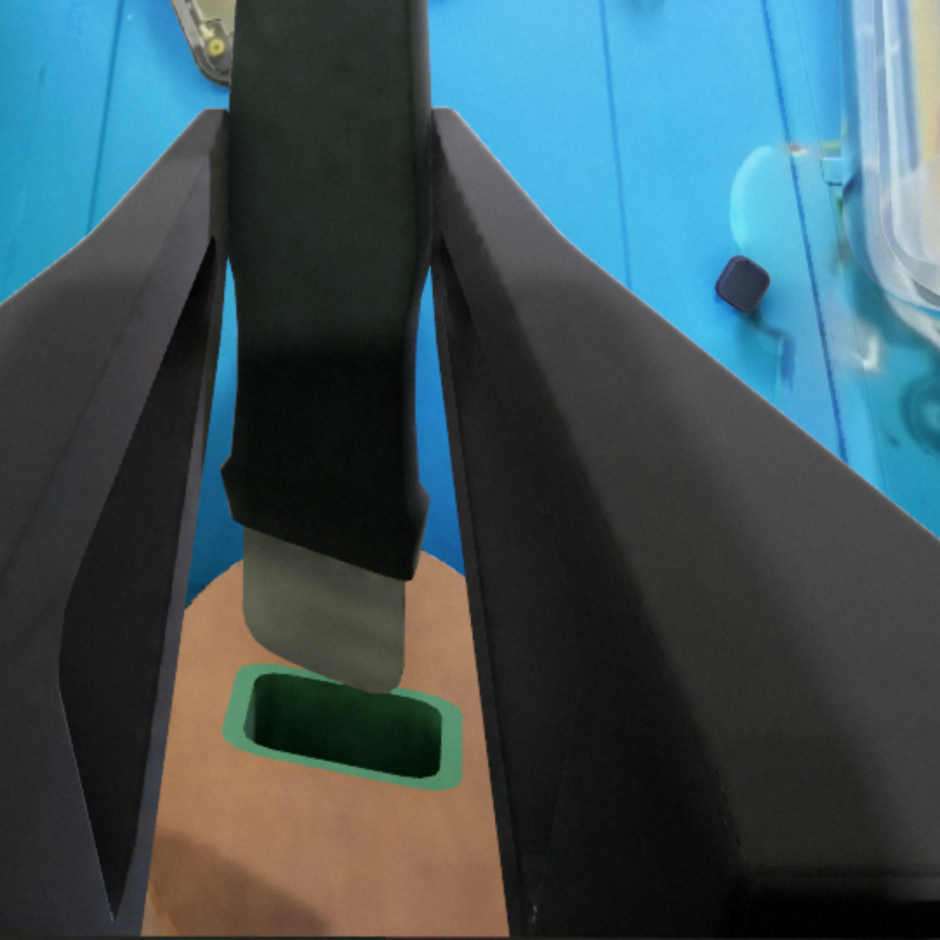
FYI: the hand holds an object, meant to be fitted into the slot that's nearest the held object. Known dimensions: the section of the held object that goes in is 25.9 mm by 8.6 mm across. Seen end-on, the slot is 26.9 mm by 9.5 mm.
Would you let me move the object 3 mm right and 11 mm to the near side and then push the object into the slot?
No. That move goes the wrong way. Tilt the object's tail end 8° to the near side, pivoting on its leading end. Twist it 13° counterclockwise, as seen from its tail end. Move the object 3 mm right and 11 mm to the far side. Then guide it straight in.

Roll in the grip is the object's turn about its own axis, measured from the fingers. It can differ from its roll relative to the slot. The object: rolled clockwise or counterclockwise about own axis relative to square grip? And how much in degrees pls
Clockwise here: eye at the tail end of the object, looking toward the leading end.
22° clockwise

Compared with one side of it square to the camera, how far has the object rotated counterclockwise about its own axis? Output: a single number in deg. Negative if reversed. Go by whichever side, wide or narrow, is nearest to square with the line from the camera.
-22

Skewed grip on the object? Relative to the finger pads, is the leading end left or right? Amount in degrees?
1° left
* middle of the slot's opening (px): [343, 723]
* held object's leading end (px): [319, 672]
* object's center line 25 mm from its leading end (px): [323, 468]
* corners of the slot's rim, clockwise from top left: [257, 668], [442, 703], [439, 784], [239, 742]
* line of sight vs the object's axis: 47°
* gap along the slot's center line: 21 mm
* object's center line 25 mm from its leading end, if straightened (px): [321, 492]
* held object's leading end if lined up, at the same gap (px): [345, 588]
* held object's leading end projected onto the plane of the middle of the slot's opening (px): [318, 817]
